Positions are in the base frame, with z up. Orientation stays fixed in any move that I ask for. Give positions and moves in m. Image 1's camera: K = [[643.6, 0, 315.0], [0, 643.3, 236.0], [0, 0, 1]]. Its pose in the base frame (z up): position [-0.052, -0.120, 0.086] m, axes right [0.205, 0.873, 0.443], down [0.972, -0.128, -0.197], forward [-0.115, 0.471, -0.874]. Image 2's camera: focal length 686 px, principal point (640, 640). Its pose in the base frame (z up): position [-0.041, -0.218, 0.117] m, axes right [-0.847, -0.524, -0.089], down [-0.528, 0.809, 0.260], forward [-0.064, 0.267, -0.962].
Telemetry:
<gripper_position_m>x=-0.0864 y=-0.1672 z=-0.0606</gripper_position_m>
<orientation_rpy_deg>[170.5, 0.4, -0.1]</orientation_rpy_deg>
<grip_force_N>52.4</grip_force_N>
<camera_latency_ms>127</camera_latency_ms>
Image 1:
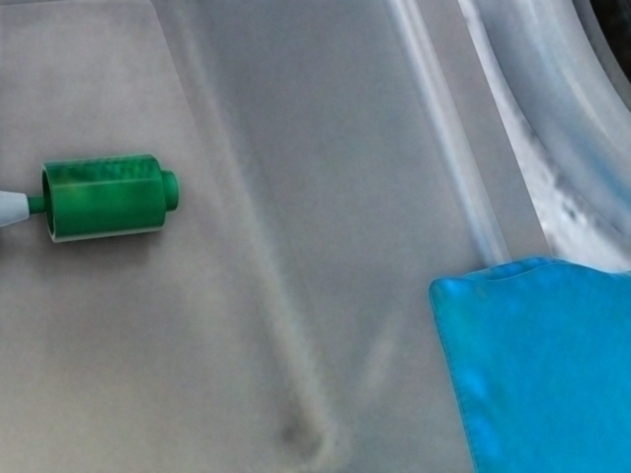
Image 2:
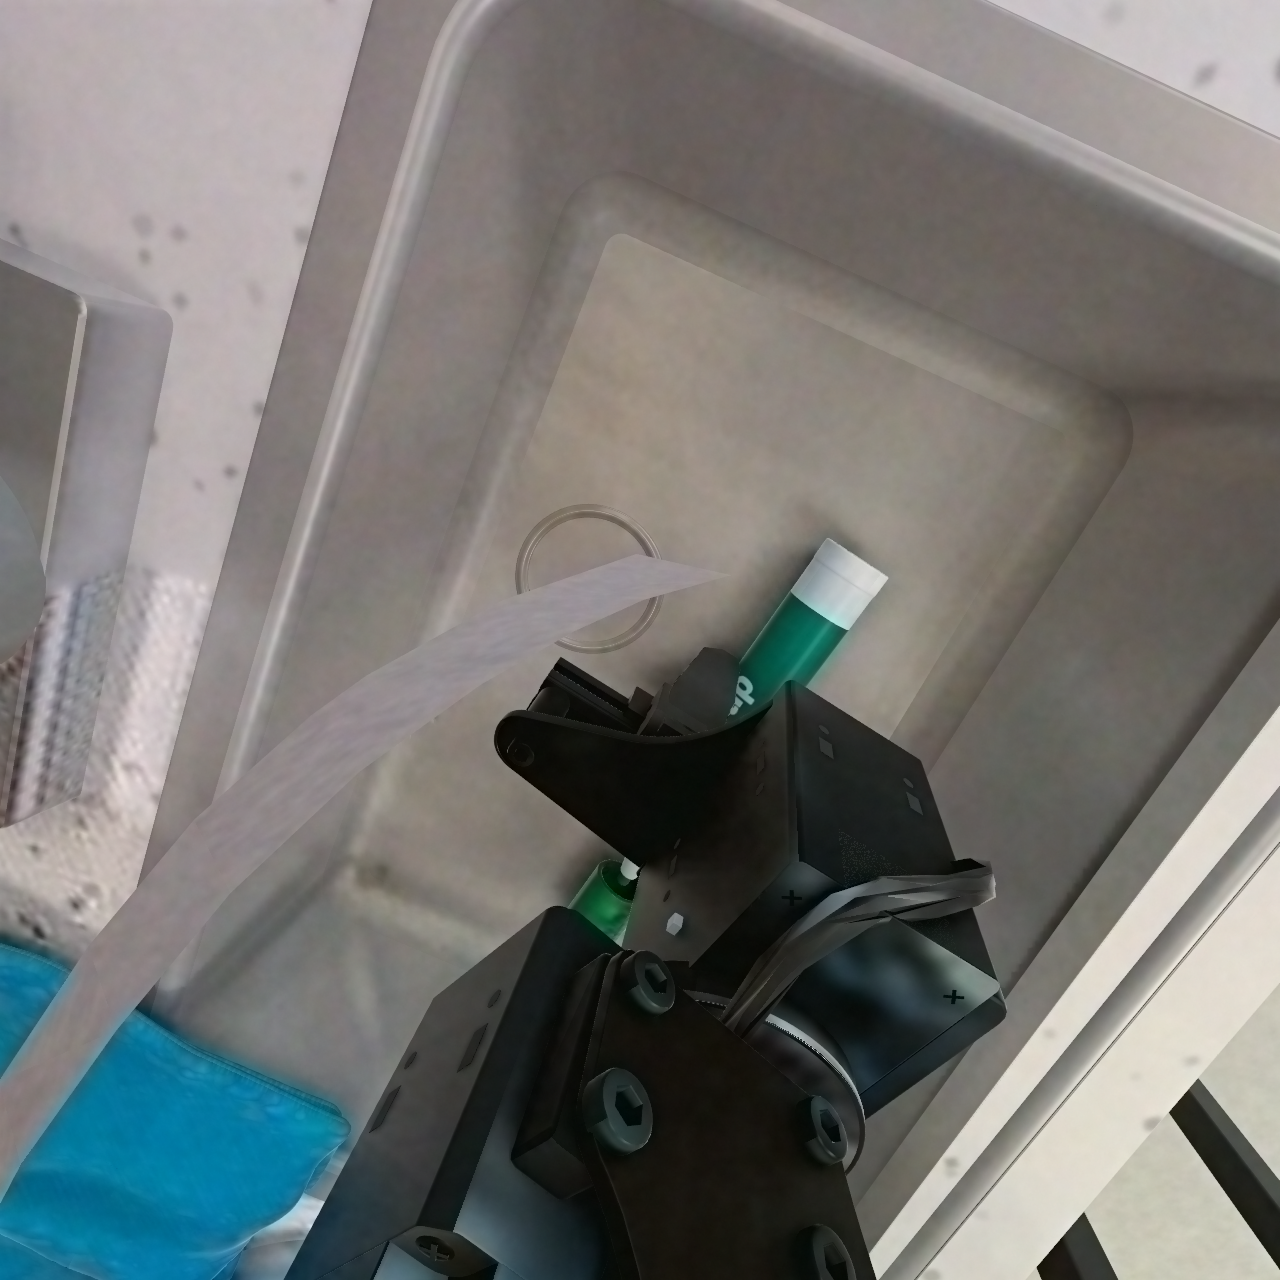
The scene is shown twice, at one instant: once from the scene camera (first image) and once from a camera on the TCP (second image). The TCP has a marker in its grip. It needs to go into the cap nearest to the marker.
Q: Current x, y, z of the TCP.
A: x=-0.0864 y=-0.1672 z=-0.0606
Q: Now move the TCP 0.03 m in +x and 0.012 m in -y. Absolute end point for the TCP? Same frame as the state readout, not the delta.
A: x=-0.0564 y=-0.1792 z=-0.0606
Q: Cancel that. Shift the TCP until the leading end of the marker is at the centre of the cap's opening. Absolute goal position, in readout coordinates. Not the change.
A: x=-0.0872 y=-0.1665 z=-0.0626
